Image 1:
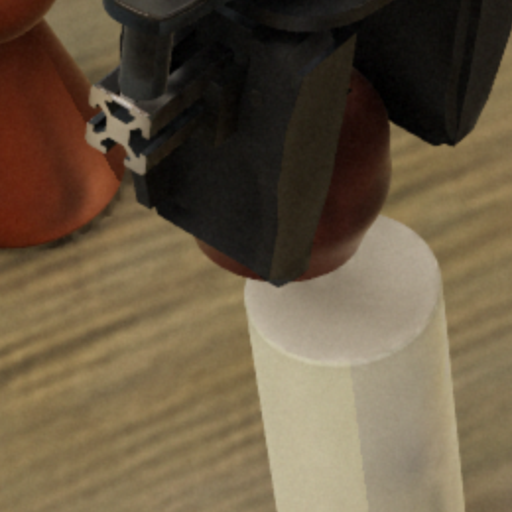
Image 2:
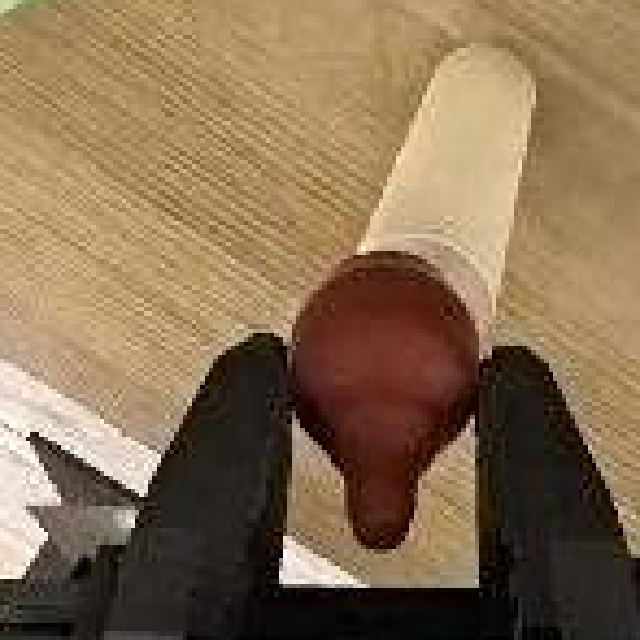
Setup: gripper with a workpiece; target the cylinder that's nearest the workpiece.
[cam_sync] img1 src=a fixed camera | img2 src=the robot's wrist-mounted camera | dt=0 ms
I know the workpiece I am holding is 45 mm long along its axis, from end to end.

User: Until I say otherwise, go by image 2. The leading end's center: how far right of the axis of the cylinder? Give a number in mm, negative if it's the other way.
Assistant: -5.6
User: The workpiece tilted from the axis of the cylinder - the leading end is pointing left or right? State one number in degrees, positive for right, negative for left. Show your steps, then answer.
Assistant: Leading end at x=385, y=306
30 mm back along its center line: x=382, y=444
If it were straight, that would be at x=338, y=439
The difference has a component of 42.6 px right
At about 6.69 px/mm, that's 42.6 / 6.69 = 6.4 mm
Its tail end leans asin(6.4 / 30) = 12° that way, so its leading end points left
Answer: -12
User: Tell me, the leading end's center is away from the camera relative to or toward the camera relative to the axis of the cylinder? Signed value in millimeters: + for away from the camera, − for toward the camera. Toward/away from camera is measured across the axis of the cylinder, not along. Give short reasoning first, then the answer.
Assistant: Image 2: leading end at x=385, y=306, cylinder at x=419, y=298
Image 1: leading end at x=277, y=226, cylinder at x=342, y=283
Let g be the gap along the axis, d the offset away from image 2's camera, and s the offset to the right in image 2
s ≈ -5.6 mm
In image 2 it looks 3.1 mm out along the axis: 0.67 g + 0.74 d + 0.02 s = 3.1
In image 1 it looks 9.5 mm out along the axis: 0.63 g - 0.63 d + 0.45 s = 9.5
Solving: g = 12.3 mm, d = -6.8 mm
Answer: -6.8
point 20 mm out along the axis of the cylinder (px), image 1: x=331, y=197
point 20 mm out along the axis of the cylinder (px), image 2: x=396, y=374
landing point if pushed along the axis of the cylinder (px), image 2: x=400, y=263
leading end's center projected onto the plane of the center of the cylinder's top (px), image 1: x=284, y=279
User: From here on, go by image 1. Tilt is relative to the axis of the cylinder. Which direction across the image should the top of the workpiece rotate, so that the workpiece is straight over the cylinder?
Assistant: Left
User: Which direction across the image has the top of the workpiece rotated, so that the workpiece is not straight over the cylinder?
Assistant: Right
